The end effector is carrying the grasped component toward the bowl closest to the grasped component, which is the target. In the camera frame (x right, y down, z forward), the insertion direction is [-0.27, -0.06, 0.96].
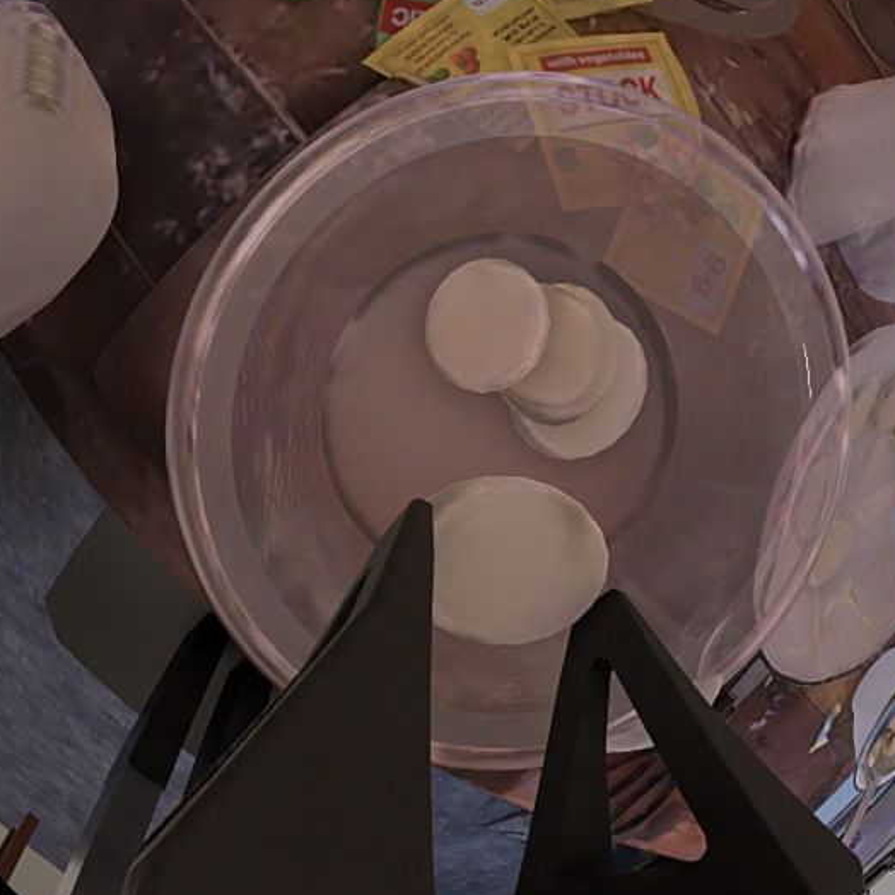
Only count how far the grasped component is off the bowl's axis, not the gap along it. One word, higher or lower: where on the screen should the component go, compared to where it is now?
higher

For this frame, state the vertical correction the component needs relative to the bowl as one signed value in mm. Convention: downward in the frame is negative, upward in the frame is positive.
+18.2 mm

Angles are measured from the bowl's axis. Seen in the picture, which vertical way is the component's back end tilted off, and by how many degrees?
Down, 1.7°
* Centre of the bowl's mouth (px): (586, 469)
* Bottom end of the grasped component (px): (503, 561)
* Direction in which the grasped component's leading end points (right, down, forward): [-0.25, -0.09, 0.96]
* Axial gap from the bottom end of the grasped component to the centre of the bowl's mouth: 2.4 mm
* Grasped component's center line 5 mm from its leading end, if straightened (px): (508, 570)
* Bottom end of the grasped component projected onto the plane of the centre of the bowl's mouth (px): (501, 556)
